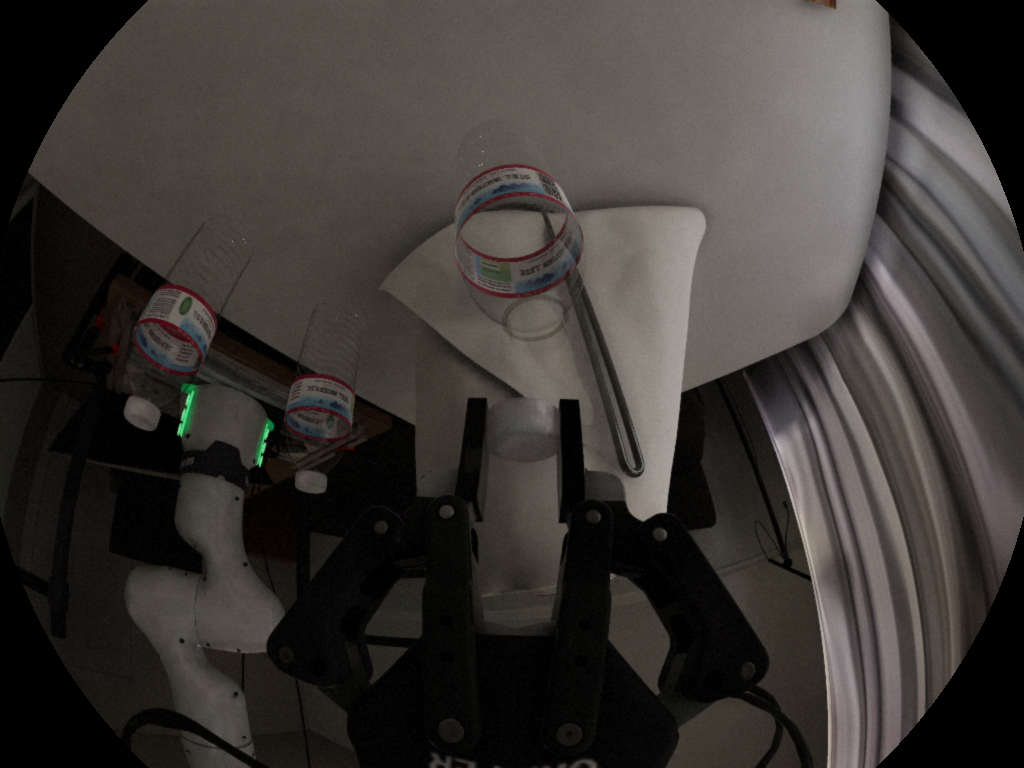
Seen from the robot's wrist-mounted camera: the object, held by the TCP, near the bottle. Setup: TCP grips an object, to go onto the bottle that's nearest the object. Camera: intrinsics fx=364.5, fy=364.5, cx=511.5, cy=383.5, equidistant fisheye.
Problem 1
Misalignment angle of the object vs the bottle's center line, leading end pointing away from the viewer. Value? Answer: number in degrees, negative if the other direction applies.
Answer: 6
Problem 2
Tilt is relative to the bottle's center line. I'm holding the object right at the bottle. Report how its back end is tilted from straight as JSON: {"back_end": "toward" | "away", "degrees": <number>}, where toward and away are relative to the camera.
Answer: {"back_end": "toward", "degrees": 6}
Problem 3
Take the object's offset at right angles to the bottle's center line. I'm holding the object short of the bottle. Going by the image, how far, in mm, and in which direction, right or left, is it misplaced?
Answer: 11.3 mm, left
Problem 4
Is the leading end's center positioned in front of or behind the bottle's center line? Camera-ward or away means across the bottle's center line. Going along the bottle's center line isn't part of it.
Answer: behind
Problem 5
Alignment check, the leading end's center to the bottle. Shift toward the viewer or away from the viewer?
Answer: toward
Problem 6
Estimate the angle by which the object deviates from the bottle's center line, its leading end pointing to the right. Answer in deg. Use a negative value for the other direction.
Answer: 8
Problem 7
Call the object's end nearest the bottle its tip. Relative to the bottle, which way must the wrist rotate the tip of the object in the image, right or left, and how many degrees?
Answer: Left, 8 degrees
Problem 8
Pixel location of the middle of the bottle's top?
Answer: (539,339)
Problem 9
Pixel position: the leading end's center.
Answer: (523,419)
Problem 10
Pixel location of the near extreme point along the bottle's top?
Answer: (537,320)
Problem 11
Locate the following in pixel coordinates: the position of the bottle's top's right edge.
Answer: (567,334)
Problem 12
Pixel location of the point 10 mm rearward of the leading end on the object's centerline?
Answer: (523,443)
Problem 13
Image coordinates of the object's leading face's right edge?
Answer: (562,416)
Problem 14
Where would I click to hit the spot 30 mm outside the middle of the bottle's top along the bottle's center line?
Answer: (553,405)
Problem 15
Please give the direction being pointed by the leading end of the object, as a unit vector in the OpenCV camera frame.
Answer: [0.03, -0.80, 0.61]
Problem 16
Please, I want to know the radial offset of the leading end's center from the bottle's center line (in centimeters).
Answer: 1.32
